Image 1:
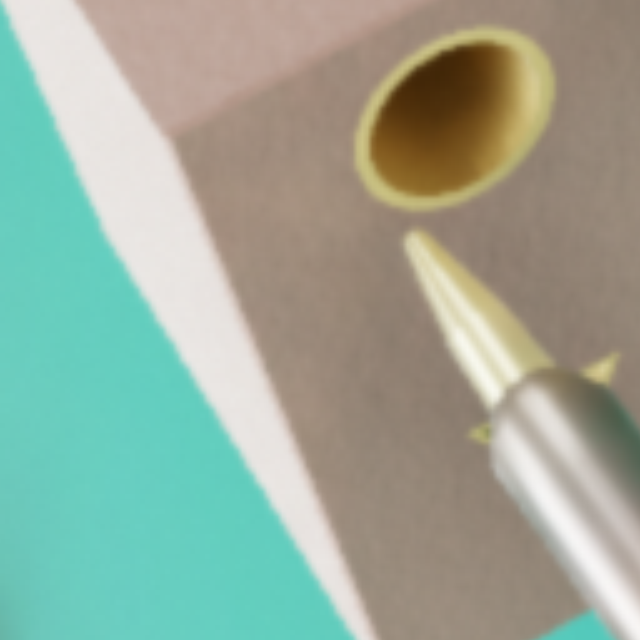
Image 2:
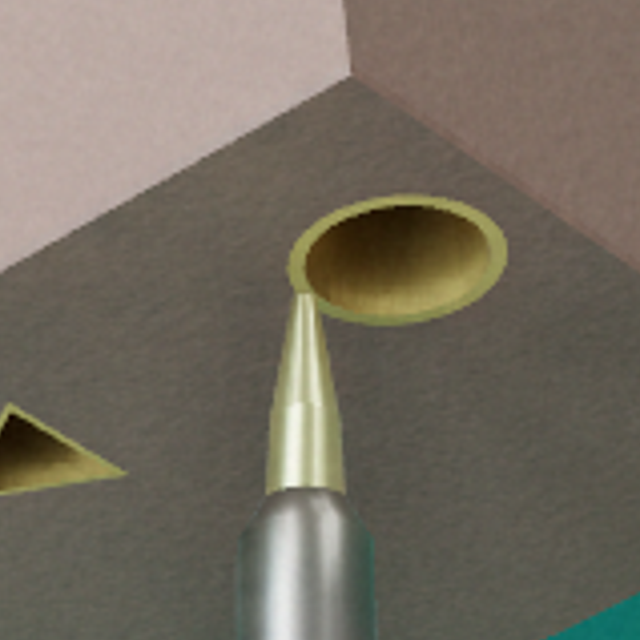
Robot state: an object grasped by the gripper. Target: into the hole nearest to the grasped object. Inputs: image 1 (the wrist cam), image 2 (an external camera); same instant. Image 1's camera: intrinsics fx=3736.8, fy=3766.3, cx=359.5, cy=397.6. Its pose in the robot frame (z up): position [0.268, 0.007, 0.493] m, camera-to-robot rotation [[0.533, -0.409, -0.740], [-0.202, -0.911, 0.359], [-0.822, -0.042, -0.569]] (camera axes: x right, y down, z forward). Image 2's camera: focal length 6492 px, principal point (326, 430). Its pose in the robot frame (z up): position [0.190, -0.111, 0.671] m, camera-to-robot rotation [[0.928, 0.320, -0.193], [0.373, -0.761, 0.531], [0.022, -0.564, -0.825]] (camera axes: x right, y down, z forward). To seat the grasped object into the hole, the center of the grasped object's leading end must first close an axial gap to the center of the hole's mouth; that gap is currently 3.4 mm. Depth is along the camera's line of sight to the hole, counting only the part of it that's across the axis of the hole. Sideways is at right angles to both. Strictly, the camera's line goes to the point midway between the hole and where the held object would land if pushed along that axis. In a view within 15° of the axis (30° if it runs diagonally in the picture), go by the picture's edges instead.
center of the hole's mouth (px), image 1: (455, 120)
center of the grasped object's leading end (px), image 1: (409, 233)
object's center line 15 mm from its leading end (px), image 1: (542, 415)
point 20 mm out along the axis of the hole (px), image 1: (616, 338)
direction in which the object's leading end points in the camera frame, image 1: [-0.48, -0.69, 0.55]
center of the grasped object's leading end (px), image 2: (304, 292)
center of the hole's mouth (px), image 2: (397, 261)
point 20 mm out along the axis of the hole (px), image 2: (429, 549)
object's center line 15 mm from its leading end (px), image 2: (305, 525)
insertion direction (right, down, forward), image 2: [-0.08, -0.82, 0.56]
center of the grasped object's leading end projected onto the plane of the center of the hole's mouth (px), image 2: (299, 243)
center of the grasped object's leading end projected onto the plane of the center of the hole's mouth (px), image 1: (384, 197)
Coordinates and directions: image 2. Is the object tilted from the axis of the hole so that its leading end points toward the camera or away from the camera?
toward
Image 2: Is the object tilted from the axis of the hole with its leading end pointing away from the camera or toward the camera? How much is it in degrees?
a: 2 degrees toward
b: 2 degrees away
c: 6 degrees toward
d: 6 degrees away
c
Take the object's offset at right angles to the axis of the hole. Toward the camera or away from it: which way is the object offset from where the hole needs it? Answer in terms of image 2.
Toward
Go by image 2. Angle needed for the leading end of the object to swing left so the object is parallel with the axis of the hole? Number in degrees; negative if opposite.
+5
